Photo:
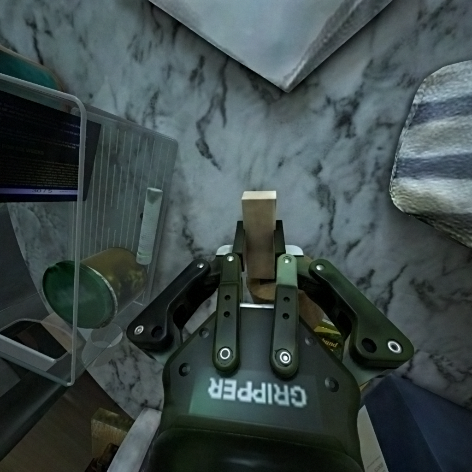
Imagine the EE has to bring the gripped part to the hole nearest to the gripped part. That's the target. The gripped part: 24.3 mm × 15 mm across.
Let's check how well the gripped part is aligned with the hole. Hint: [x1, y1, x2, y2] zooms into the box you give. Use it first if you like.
[200, 210, 330, 340]
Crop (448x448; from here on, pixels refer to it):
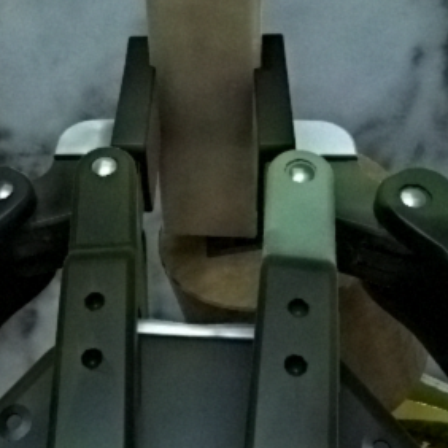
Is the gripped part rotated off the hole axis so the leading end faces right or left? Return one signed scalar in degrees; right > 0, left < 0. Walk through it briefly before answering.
Leading end at [210, 216]
50 mm back along its center line: [206, 56]
If it were straight, that would be at [153, 57]
The difference has a component of 51.2 px right
At about 4.29 px/mm, that's 51.2 / 4.29 = 11.9 mm
Its tail end leans asin(11.9 / 50) = 14° that way, so its leading end points left
So: -14
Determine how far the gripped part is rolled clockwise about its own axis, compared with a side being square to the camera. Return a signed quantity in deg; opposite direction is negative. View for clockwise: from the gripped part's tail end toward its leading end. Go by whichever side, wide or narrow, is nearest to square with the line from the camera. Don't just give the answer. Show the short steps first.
Across its leading end, its midline runs from [165, 215] to [256, 218]
Square to the camera, that would run from [165, 217] to [256, 216]
So it's rolled about 4° clockwise
So: +4
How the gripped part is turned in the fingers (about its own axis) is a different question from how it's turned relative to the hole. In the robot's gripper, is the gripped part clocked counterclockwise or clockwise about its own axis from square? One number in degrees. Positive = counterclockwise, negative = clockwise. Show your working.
Across its leading end, its midline runs from [165, 215] to [256, 218]
Square in the fingers, that would run from [165, 216] to [256, 217]
So it's rolled about 2° clockwise
So: -2
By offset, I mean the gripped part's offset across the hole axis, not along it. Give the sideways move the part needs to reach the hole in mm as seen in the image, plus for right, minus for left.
+16.2 mm
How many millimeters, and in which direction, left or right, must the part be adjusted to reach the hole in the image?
16.2 mm, right
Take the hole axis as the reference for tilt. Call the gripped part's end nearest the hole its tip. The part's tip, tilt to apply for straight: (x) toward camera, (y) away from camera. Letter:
x
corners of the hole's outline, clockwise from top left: [220, 200], [324, 181], [334, 230], [219, 249]
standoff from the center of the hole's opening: 5.8 mm
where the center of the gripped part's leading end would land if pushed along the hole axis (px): [216, 232]
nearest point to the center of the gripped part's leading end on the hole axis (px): [268, 198]
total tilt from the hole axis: 15°
